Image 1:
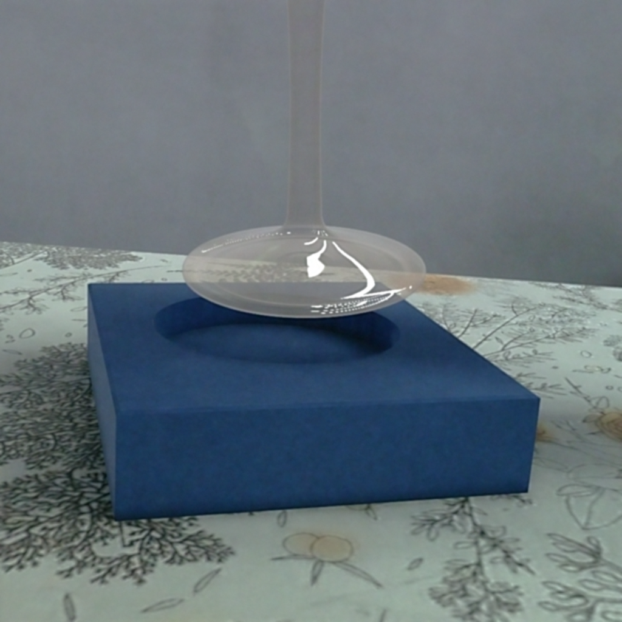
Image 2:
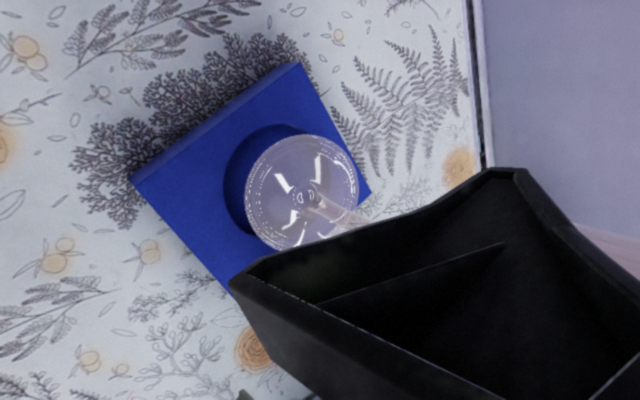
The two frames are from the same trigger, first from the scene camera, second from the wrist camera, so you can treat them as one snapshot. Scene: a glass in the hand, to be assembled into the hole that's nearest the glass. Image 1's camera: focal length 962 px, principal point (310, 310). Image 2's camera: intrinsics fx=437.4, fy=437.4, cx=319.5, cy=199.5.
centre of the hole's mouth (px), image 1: (277, 324)
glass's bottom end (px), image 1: (304, 271)
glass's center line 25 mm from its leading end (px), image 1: (304, 187)
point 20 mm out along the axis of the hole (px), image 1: (281, 255)
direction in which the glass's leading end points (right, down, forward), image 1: [-0.01, 0.92, 0.39]
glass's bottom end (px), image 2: (303, 195)
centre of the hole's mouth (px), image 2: (280, 184)
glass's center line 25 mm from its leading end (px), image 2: (320, 204)
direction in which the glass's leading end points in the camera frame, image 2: [-0.39, -0.22, 0.90]
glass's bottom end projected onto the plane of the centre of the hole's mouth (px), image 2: (291, 190)
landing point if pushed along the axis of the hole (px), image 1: (301, 320)

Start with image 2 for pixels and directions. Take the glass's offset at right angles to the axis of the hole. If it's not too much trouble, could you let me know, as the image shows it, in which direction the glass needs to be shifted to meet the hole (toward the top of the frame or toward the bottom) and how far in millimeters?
Toward the top of the frame, 1.0 mm

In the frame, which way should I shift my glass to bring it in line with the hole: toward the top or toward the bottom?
top

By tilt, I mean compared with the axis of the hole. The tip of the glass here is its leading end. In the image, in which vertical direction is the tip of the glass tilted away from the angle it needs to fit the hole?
Up

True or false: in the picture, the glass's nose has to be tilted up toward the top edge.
False

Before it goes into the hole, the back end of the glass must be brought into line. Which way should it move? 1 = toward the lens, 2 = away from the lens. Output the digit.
2

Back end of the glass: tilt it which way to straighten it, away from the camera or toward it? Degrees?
Away from the camera, 8°

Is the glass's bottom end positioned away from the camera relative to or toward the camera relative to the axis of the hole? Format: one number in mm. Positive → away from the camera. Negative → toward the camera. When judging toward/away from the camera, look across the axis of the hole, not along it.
8.7

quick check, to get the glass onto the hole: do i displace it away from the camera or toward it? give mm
toward the camera, 8.7 mm

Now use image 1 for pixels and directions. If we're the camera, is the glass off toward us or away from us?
away from us

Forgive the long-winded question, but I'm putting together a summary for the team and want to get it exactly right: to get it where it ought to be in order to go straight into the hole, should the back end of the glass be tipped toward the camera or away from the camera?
Away

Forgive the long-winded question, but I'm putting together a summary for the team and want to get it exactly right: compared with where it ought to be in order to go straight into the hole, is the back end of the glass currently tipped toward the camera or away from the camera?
Toward

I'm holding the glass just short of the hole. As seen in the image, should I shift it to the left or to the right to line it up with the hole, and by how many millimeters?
To the left, 6.8 mm

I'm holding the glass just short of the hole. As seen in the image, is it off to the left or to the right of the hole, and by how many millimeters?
To the right, 6.8 mm
